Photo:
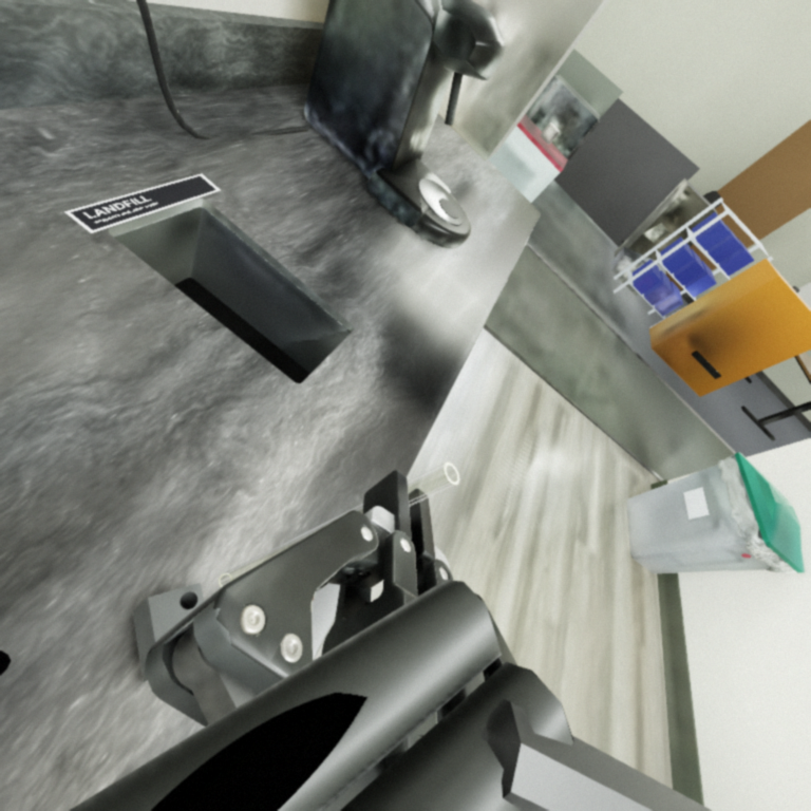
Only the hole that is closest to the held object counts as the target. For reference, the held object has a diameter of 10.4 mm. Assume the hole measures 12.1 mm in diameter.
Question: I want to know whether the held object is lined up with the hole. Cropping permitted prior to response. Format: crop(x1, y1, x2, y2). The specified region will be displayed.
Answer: crop(140, 540, 250, 650)
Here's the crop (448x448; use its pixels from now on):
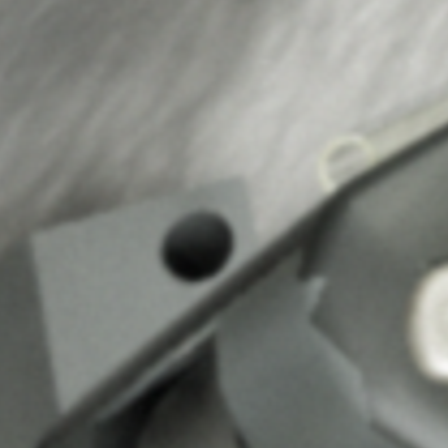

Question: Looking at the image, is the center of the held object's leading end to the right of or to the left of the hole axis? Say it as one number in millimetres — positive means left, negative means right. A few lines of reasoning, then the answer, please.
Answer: Leading end at (346, 166), hole at (198, 246)
Gap along the axis ≈ 35.2 mm
Pushed straight in, it lands at (256, 242)
Its miss has a component of 51.8 px right
Scale that way ≈ 5.6 px/mm
Offset = 51.8 / 5.6 = 9.2 mm
So: -9.2

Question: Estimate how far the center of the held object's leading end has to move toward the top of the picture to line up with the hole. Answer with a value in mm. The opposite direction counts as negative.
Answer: -3.9

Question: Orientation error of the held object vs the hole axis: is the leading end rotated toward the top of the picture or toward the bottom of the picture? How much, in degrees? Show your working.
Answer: Leading end at (346, 166)
30 mm back along its center line: (430, 126)
If it were straight, that would be at (431, 93)
The difference has a component of 29.0 px toward the bottom of the picture
At about 5.99 px/mm, that's 29.0 / 5.99 = 4.8 mm
Its tail end leans asin(4.8 / 30) = 9° that way, so its leading end points toward the top of the picture
So: 9° up

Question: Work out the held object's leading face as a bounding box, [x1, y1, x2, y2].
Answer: [316, 134, 376, 198]

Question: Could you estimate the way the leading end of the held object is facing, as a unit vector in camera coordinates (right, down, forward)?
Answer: [-0.71, 0.46, 0.53]

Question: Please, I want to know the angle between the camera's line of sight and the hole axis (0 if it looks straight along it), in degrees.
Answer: 27

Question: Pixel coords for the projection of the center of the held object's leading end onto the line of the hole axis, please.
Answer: (287, 167)
